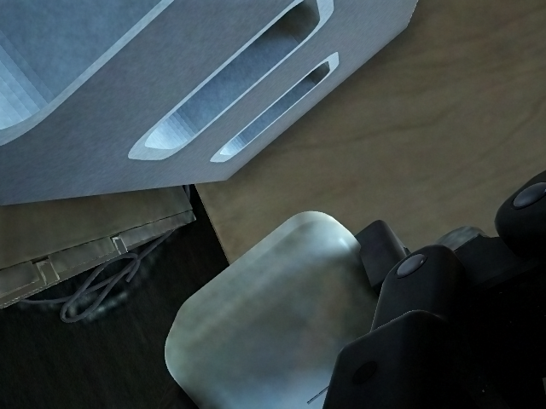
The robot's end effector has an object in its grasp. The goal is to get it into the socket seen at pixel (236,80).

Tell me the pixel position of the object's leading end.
(237, 266)

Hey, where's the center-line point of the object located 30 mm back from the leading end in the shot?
(324, 371)

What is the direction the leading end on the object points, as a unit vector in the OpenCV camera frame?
[-0.62, -0.78, -0.10]

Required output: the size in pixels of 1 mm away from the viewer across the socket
1.1

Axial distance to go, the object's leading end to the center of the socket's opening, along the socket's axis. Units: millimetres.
31.9 mm

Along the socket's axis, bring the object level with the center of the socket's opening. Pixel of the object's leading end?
(143, 150)

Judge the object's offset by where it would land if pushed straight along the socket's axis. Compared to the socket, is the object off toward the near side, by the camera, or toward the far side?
Toward the near side, 4.1 mm.

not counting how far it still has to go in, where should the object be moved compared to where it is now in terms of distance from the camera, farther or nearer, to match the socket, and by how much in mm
farther, 4.1 mm

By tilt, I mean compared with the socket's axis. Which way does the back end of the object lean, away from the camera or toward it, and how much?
Away from the camera, 8 degrees.

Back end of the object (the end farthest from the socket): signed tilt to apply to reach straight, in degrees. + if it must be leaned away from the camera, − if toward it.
-8°

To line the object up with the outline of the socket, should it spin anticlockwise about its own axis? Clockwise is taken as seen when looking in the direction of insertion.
Yes

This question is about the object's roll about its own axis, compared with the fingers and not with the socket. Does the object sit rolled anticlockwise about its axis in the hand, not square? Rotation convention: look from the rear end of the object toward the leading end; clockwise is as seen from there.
No

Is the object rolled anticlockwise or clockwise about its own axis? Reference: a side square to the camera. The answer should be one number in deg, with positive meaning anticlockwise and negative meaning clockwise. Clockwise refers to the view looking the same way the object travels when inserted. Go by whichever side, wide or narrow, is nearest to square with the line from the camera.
8
